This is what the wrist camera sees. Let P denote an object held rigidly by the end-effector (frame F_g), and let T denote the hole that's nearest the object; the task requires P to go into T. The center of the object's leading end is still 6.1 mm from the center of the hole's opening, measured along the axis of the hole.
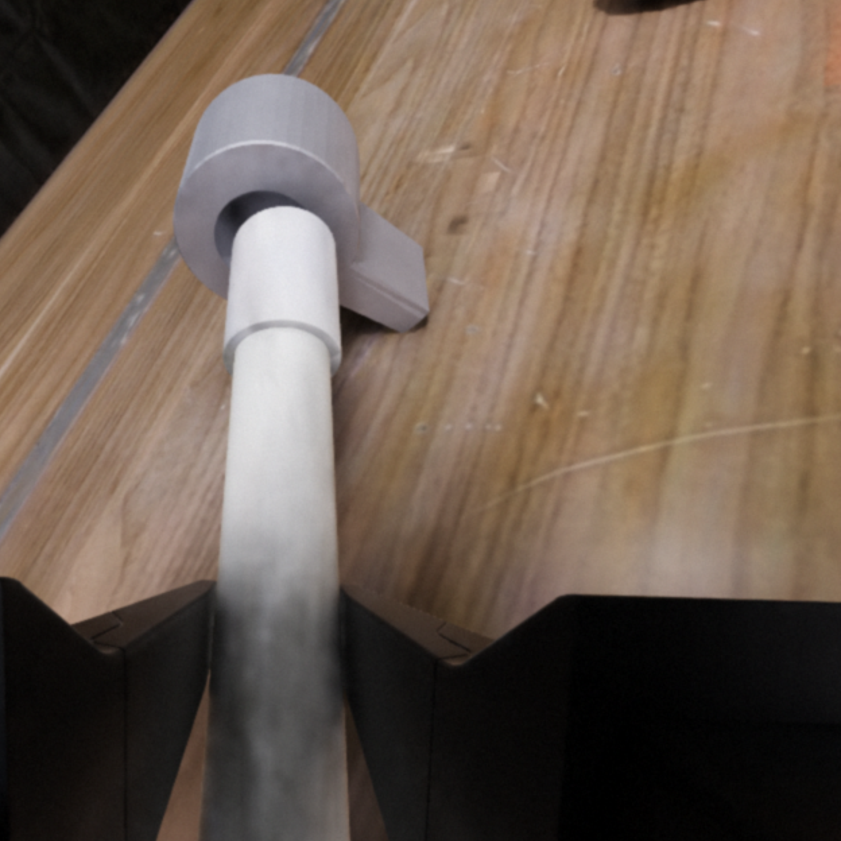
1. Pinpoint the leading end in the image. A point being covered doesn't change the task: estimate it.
[283, 254]

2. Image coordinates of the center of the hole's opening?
[265, 241]

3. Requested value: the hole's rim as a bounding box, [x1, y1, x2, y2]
[214, 190, 318, 283]

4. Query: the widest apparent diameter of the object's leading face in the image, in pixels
103 px

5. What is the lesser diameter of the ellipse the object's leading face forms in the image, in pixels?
88 px

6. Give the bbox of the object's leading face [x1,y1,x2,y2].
[232, 205, 335, 293]

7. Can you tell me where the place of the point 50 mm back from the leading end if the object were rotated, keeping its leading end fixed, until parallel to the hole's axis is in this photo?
[271, 376]

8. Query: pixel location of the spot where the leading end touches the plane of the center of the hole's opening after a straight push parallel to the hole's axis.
[285, 241]

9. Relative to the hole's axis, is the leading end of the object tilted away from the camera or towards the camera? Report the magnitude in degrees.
Towards, 1°

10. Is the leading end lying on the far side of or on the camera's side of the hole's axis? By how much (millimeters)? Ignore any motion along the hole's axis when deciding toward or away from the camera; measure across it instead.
Camera's side, 1 mm

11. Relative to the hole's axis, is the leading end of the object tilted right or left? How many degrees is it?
Left, 3°

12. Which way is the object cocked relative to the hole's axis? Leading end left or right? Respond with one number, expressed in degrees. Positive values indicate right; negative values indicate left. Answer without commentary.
-3
